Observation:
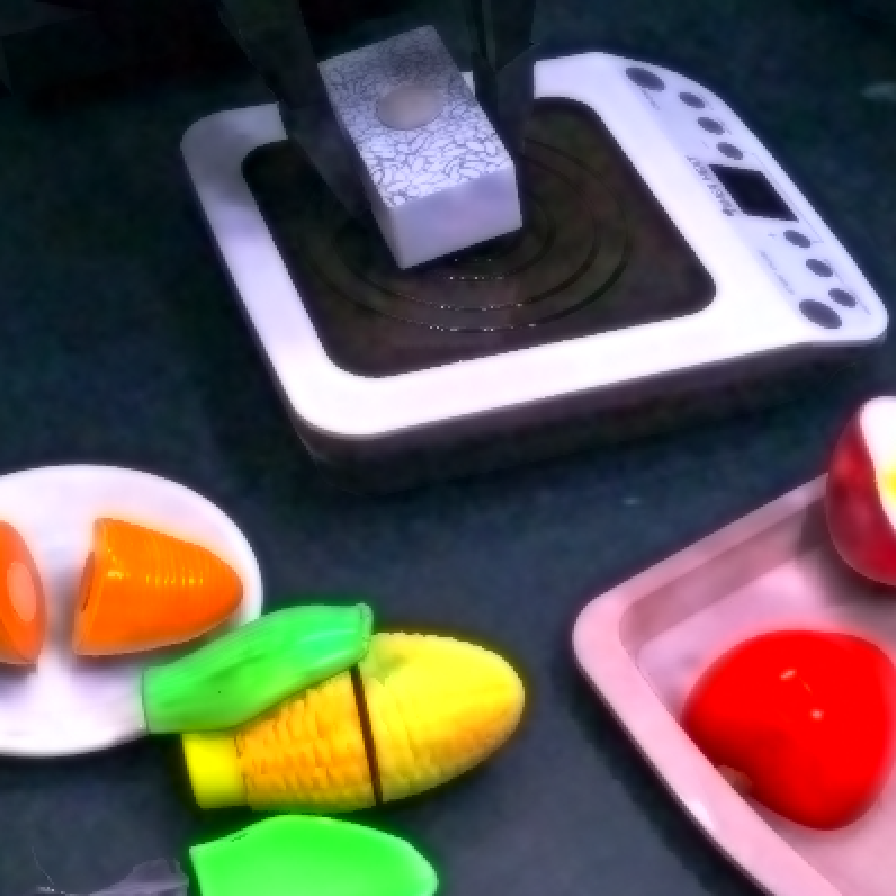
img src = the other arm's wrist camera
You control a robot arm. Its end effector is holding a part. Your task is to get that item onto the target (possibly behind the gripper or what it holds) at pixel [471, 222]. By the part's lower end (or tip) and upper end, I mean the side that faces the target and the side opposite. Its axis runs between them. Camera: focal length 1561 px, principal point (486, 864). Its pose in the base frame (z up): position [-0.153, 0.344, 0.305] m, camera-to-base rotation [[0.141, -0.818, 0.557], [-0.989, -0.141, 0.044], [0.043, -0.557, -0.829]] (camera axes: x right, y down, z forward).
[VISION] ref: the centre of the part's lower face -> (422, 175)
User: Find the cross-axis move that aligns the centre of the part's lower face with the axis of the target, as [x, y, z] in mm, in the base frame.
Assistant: [-10.6, -16.0, 0.0]
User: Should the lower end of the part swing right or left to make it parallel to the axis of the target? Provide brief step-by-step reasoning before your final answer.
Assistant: Lower end at (422, 175)
20 mm back along its center line: (410, 113)
If it were straight, that would be at (423, 109)
The difference has a component of 12.7 px left
At about 3.6 px/mm, that's 12.7 / 3.6 = 3.5 mm
Its upper end leans asin(3.5 / 20) = 10° that way, so its lower end points right
Final answer: Left
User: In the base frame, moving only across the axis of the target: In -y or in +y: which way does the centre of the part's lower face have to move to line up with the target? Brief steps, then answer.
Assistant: Move right ≈ 14.4 mm, along [0.14, -0.99, 0.00]
Move away from the camera ≈ -12.8 mm, along [0.99, 0.14, 0.00]
y: 14.4 × -0.99 + -12.8 × 0.14 = -16.0 mm
Final answer: -y
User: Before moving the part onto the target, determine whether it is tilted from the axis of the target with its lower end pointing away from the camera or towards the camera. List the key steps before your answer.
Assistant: If it were straight, the part would be seen about 58° from end-on
It's seen about 54° from end-on
Its upper end leans 58 - 54 = 4° towards the camera, so its lower end points away from the camera
Final answer: Away
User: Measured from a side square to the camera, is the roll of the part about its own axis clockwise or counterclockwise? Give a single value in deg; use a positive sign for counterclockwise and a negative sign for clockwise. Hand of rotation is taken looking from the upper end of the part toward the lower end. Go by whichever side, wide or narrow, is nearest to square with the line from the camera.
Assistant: 11
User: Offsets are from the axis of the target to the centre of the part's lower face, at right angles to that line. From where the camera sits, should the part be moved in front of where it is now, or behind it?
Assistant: in front
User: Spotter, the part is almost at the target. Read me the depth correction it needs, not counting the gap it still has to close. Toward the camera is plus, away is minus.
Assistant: +12.8 mm
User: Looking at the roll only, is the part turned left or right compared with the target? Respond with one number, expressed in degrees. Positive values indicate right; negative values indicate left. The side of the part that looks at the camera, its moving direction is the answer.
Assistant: -1
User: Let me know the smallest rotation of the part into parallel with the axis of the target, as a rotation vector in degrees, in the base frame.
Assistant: [9, 6, 0]
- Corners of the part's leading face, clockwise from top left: (329, 127), (443, 87), (523, 228), (401, 271)
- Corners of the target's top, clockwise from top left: (161, 117), (600, 47), (814, 338), (306, 446)
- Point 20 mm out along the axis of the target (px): (474, 157)
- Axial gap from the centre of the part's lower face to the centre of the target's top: 5.9 mm
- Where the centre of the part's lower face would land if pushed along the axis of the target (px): (422, 194)
